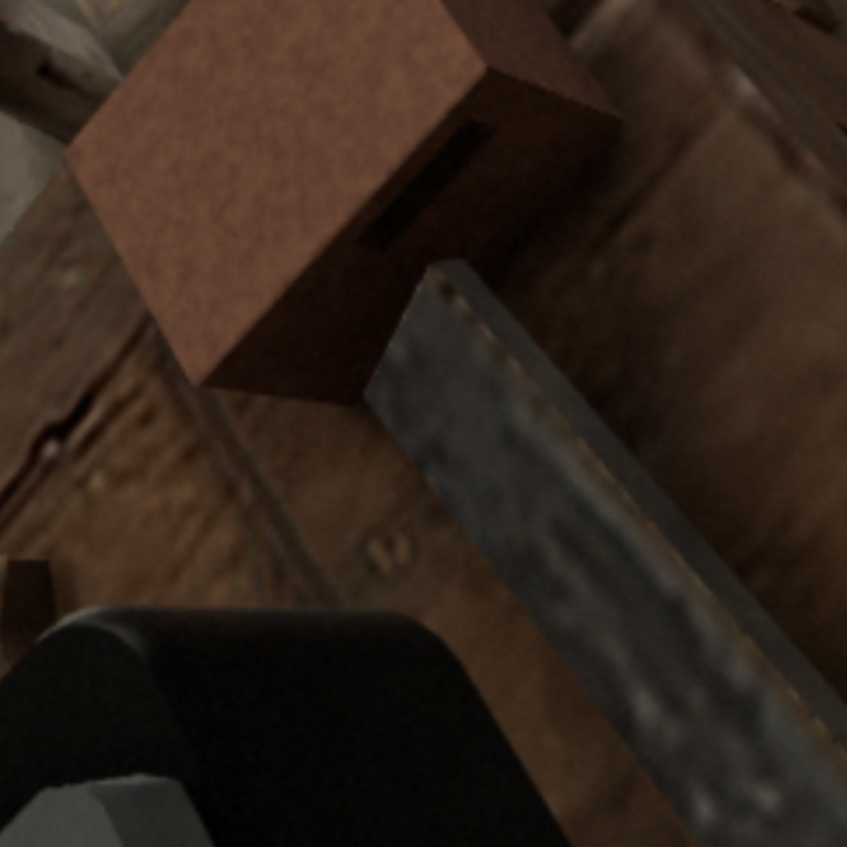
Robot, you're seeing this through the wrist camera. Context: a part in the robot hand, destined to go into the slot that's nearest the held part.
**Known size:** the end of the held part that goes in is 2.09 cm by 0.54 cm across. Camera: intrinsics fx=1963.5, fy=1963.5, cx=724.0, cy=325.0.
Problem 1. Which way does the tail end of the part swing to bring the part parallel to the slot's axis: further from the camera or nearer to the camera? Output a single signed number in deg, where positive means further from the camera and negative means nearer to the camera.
-2
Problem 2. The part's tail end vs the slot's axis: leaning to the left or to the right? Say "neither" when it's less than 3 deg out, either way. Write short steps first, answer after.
Leading end at (409, 321)
50 mm back along its center line: (670, 650)
If it were straight, that would be at (631, 674)
The difference has a component of 45.6 px to the right
At about 9.62 px/mm, that's 45.6 / 9.62 = 4.7 mm
Its tail end leans asin(4.7 / 50) = 5° that way, so its leading end points to the left
Final answer: Right
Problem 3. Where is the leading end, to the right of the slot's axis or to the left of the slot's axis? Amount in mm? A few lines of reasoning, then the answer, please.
Leading end at (409, 321), slot at (426, 187)
Gap along the axis ≈ 14.5 mm
Pushed straight in, it lands at (352, 231)
Its miss has a component of 85.7 px to the left
Scale that way ≈ 8.5 px/mm
Offset = 85.7 / 8.5 = 10.1 mm
Final answer: Left, 10.1 mm
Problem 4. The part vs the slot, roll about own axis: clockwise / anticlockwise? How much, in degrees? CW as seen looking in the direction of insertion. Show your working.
Across its leading end, its midline runs from (373, 380) to (446, 260)
Matched to the slot, that would run from (359, 381) to (460, 260)
So it's rolled about 14° anticlockwise
Final answer: Anticlockwise, 14 deg
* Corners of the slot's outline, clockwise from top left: (468, 118), (500, 129), (385, 252), (352, 244)
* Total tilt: 6 deg
